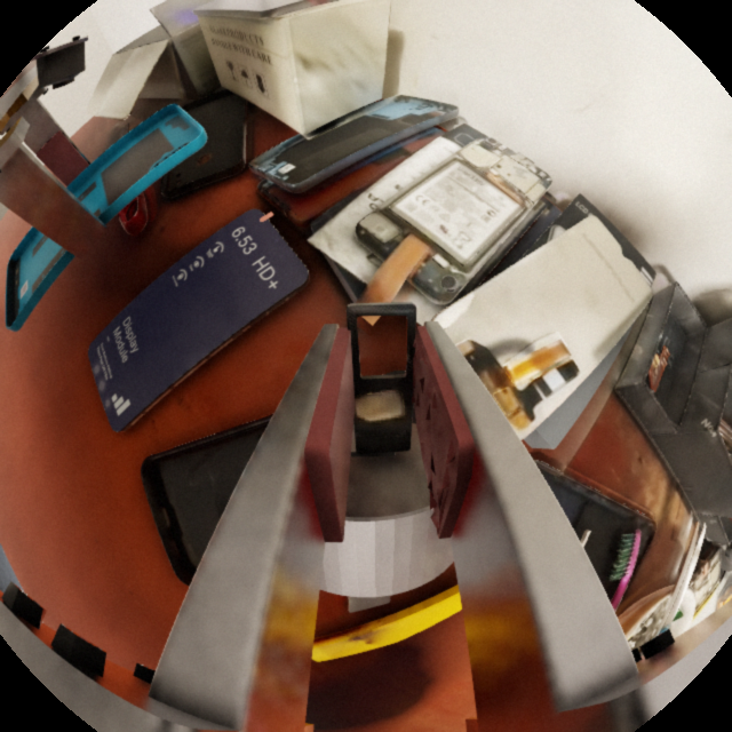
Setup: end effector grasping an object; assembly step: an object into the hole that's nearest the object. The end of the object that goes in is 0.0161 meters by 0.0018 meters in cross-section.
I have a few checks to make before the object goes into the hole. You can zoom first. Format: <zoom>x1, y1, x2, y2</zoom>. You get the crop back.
<zoom>320, 280, 540, 500</zoom>
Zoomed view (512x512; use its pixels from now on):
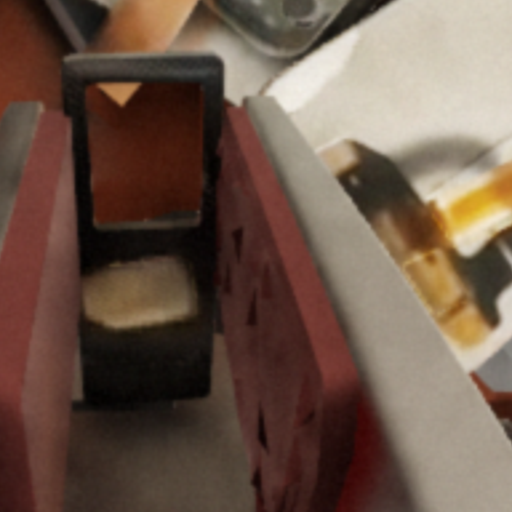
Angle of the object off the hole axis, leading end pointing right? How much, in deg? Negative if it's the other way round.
+1.1
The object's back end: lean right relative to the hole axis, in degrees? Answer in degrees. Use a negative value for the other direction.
-1.1
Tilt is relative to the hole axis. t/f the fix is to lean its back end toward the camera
false
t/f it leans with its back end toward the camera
true
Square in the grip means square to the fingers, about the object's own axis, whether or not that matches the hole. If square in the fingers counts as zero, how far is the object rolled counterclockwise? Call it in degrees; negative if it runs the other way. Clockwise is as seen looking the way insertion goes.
+0.8
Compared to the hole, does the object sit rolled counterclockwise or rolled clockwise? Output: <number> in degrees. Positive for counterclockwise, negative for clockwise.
-0.6
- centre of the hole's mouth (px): [106, 405]
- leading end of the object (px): [146, 399]
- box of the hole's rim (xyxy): [37, 398, 175, 411]
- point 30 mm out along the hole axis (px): [101, 173]
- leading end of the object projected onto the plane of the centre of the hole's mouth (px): [146, 407]
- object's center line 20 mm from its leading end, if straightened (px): [146, 247]
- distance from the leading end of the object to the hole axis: 0.0052 m
